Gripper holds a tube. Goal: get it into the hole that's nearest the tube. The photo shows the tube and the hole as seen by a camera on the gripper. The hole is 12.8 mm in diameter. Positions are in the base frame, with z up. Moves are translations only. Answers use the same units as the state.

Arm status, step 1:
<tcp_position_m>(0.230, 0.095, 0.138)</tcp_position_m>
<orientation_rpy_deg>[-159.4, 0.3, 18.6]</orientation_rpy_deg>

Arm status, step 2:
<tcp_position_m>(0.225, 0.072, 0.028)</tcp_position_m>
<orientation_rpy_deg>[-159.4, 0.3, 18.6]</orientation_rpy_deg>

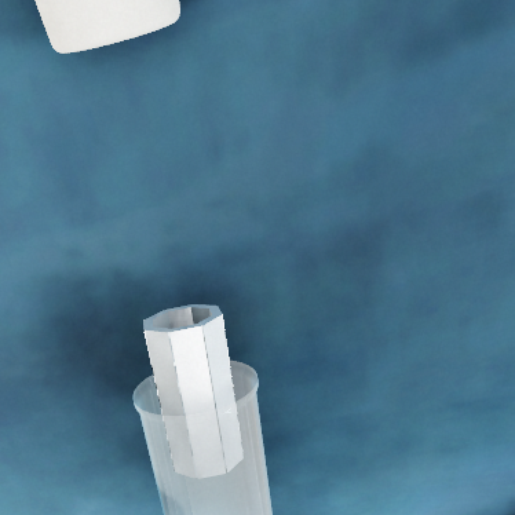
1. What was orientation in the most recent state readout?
[-159.4, 0.3, 18.6]
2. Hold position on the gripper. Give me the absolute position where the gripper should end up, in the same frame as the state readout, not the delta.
(0.225, 0.072, 0.028)
